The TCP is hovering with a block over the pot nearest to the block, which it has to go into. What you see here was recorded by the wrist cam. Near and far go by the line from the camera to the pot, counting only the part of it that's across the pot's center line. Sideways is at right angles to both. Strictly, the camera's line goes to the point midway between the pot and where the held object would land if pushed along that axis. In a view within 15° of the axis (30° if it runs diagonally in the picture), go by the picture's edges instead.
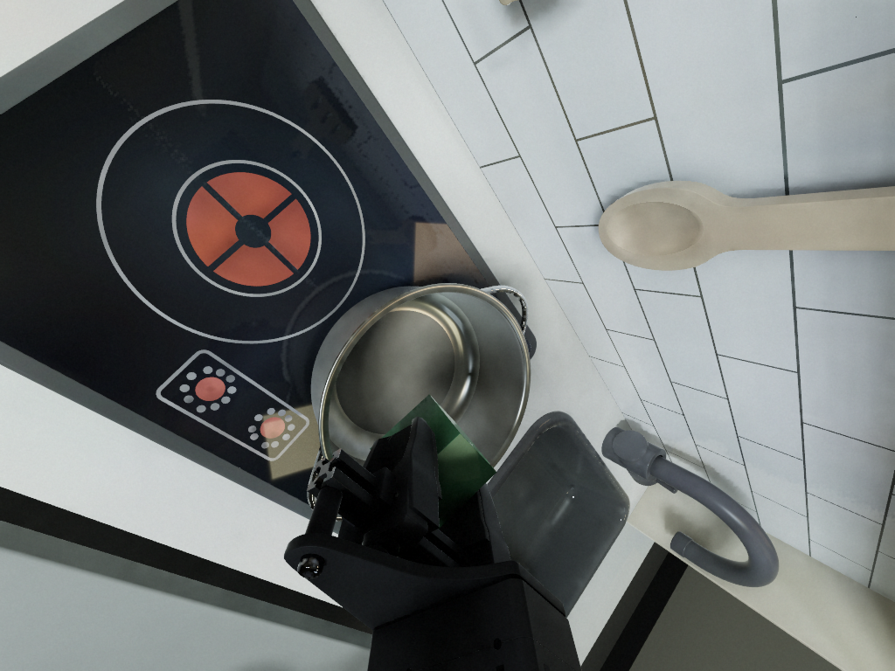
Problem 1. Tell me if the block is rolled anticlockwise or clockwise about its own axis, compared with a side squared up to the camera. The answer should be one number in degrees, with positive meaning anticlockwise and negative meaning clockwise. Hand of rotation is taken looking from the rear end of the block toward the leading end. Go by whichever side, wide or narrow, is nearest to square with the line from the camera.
14.0
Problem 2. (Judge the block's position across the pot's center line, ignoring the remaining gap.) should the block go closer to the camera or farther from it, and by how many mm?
farther from the camera, 5 mm
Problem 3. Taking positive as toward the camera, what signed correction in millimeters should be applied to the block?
-5 mm
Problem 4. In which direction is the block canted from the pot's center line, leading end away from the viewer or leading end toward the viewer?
Away
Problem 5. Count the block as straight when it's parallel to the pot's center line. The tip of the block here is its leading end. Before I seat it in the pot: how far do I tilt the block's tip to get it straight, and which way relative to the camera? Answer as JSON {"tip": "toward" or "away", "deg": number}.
{"tip": "toward", "deg": 7.9}
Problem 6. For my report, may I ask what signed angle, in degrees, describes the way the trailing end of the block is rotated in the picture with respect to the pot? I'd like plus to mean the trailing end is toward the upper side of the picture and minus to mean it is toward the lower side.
-8.3°
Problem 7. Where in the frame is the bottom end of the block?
(417, 437)
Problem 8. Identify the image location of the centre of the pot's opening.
(443, 404)
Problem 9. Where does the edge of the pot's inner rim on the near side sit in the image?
(363, 332)
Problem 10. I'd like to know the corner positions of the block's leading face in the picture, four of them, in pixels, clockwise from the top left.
(369, 448), (429, 394), (460, 427), (405, 480)
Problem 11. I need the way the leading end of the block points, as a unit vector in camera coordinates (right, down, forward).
[-0.35, -0.23, 0.91]
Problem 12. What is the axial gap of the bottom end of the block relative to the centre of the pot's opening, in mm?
6
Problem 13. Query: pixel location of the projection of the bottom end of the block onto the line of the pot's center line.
(449, 408)
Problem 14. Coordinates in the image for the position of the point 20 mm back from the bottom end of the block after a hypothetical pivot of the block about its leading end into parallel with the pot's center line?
(438, 458)
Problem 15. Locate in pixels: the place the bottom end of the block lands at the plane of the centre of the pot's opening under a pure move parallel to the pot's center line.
(411, 432)
